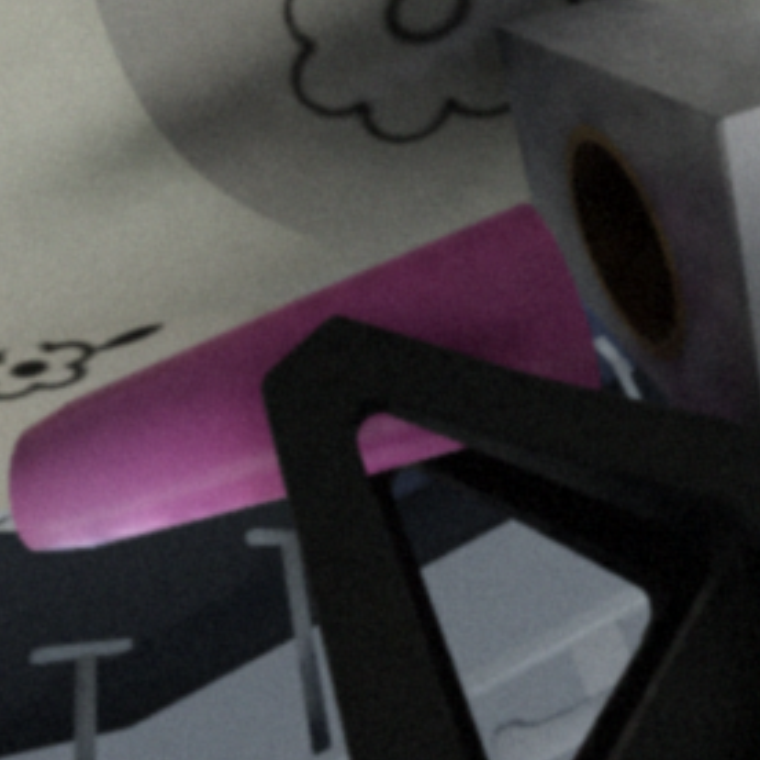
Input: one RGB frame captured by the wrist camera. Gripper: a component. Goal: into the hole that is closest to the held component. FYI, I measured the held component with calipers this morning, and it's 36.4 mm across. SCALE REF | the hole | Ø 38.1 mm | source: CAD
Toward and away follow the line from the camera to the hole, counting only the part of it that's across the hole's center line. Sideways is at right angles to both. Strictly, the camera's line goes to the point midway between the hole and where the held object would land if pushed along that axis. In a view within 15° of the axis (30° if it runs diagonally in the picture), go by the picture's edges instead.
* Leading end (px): (554, 302)
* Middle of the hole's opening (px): (617, 239)
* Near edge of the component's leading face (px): (579, 296)
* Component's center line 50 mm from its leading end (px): (269, 403)
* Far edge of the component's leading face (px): (534, 307)
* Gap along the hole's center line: 16 mm
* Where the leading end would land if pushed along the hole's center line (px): (631, 273)
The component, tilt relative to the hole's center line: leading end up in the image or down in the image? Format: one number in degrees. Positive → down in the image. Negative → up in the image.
1
